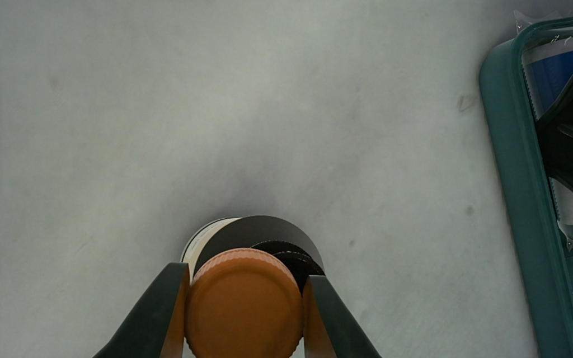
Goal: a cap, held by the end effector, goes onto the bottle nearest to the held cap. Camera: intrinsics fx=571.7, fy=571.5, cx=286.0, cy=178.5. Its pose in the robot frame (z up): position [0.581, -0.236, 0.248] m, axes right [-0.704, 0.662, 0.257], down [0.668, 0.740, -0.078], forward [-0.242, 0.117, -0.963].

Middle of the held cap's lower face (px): [243, 304]
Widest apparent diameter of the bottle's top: 90 px
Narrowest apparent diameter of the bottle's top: 84 px
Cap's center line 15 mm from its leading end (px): [244, 318]
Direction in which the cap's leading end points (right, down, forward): [-0.08, 0.01, 1.00]
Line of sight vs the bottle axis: 17°
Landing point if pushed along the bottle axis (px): [240, 302]
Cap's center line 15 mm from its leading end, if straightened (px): [255, 313]

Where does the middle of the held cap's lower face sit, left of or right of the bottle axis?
Left

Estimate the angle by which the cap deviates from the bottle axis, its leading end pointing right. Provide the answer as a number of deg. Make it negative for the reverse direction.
10

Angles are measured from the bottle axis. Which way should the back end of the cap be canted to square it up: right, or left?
It should be canted right.

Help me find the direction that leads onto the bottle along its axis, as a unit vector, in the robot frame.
[0.00, 0.00, -1.00]

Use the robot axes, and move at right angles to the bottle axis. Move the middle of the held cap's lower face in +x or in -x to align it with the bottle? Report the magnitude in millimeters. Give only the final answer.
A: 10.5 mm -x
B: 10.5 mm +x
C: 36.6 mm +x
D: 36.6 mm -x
A

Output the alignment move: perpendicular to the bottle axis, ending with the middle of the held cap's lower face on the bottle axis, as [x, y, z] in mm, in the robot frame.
[-10.5, 8.4, 0.0]

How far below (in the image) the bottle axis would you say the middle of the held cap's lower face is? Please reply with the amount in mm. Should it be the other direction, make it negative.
1.1

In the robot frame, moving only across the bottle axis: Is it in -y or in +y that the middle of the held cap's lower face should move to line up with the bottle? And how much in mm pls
+y, 8.4 mm

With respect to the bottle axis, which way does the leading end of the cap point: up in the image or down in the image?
Up
